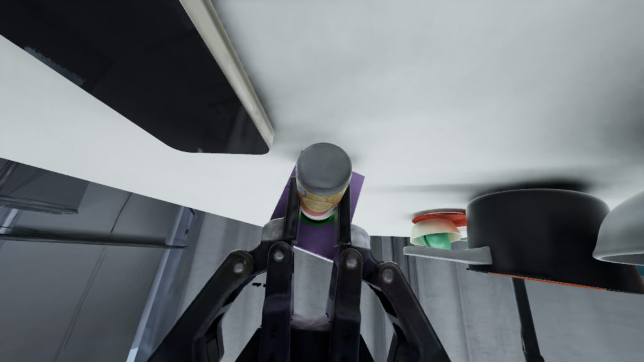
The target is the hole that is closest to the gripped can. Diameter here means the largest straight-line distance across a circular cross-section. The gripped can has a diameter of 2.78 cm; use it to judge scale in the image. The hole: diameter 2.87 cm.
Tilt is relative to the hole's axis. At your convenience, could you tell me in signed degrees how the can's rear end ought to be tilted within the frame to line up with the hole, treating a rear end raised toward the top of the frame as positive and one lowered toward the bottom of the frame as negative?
-6°

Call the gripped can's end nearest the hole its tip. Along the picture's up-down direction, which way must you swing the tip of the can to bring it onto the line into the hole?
Upward

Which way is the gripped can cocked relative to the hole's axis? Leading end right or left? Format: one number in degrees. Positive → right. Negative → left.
6

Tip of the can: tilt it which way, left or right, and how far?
6° to the left

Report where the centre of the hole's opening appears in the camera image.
(317, 203)

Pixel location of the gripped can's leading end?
(318, 201)

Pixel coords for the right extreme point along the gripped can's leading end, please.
(337, 201)

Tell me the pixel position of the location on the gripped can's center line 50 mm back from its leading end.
(324, 165)

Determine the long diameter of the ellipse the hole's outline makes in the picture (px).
39 px

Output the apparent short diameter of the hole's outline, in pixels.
37 px

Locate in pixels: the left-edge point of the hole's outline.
(297, 202)

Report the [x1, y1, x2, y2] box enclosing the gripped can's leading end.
[299, 184, 337, 220]

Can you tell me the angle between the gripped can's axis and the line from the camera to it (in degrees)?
20°

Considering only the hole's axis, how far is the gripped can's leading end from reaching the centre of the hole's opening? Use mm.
Hard to tell from this far: probably 0 to 12 mm. A closer look would help.

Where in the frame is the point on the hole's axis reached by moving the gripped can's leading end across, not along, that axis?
(319, 201)

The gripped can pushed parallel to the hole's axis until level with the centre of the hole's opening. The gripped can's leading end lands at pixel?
(316, 203)

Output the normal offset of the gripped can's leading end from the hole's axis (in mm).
0.7 mm
